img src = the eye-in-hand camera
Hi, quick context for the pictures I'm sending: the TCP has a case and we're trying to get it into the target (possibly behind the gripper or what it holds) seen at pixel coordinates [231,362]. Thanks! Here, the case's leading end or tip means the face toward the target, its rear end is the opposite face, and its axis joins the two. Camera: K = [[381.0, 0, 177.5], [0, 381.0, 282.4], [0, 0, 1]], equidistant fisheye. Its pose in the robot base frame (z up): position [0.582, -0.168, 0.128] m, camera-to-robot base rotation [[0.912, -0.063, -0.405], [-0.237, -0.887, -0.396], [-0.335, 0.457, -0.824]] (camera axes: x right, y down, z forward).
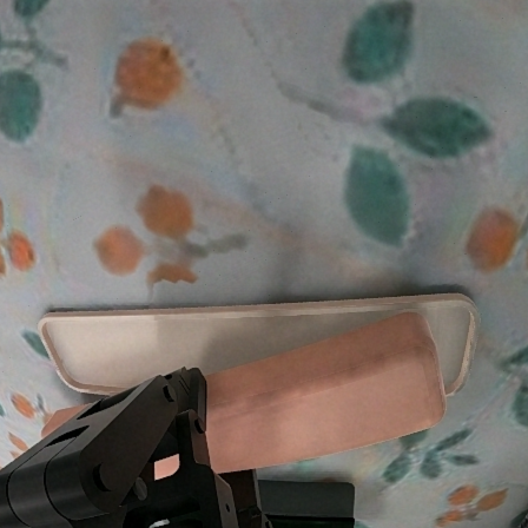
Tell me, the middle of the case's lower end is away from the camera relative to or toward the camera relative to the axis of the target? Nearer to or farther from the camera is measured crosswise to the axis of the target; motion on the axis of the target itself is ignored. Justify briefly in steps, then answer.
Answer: Leading end at (211, 416), target at (231, 362)
Gap along the axis ≈ 8.0 mm
Pushed straight in, it lands at (216, 404)
Its miss has a component of 43.8 px away from the camera
Scale that way ≈ 1.57 px/mm
Offset = 43.8 / 1.57 = 27.9 mm
Answer: away
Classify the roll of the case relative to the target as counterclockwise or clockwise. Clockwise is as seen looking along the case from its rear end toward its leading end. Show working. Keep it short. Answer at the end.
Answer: Across its leading end, its midline runs from (69, 439) to (435, 353)
Matched to the target, that would run from (45, 400) to (435, 410)
So it's rolled about 17° counterclockwise
Answer: counterclockwise
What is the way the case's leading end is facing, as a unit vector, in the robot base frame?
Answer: [-0.03, -0.06, -1.00]
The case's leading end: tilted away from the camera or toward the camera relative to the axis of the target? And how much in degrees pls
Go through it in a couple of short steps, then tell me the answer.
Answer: Leading end at (211, 416)
10 mm back along its center line: (206, 431)
If it were straight, that would be at (205, 432)
The difference has a component of 1.0 px toward the camera
At about 1.37 px/mm, that's 1.0 / 1.37 = 0.7 mm
Its rear end leans asin(0.7 / 10) = 4° that way, so its leading end points away from the camera
Answer: away, 4 deg
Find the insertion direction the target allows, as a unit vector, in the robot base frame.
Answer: [0.00, 0.00, -1.00]
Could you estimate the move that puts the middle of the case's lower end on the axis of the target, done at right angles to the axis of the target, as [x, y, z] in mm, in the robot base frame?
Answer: [11.4, 25.4, 0.0]
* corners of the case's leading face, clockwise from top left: (48, 411), (423, 304), (443, 394), (90, 463)
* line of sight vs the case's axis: 46 deg
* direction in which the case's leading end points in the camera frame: [0.32, -0.40, 0.86]
